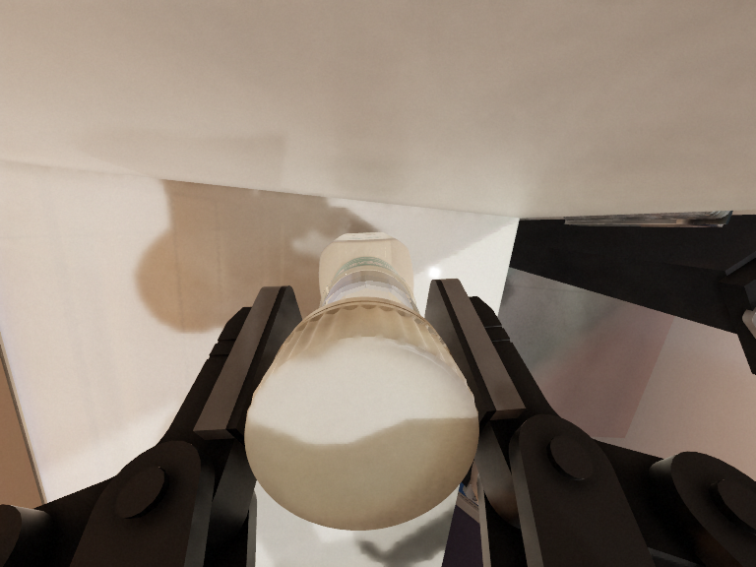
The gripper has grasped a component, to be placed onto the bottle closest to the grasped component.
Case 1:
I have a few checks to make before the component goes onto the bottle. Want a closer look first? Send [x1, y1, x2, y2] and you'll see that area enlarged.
[250, 170, 510, 430]
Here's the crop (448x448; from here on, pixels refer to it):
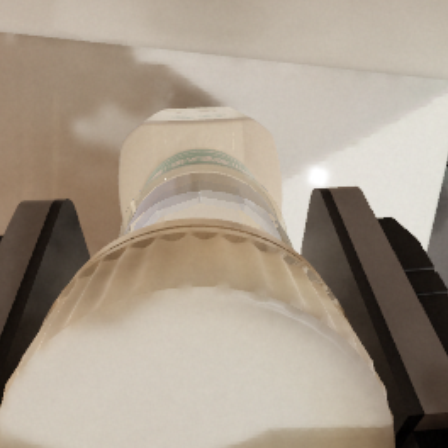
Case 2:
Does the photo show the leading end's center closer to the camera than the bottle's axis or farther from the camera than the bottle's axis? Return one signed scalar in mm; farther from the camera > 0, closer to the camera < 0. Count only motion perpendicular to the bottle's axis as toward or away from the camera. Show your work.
Leading end at (198,357), bottle at (206,279)
Gap along the axis ≈ 28.7 mm
Pushed straight on, it lands at (197,272)
Its miss has a component of 7.5 px closer to the camera
Scale that way ≈ 4.48 px/mm
Offset = 7.5 / 4.48 = 1.7 mm
Answer: -1.7
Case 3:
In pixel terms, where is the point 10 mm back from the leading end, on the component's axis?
(198,408)
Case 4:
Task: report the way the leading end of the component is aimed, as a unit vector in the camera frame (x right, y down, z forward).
[-0.05, -0.22, 0.97]
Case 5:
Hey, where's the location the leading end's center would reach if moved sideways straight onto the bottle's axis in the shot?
(211,367)
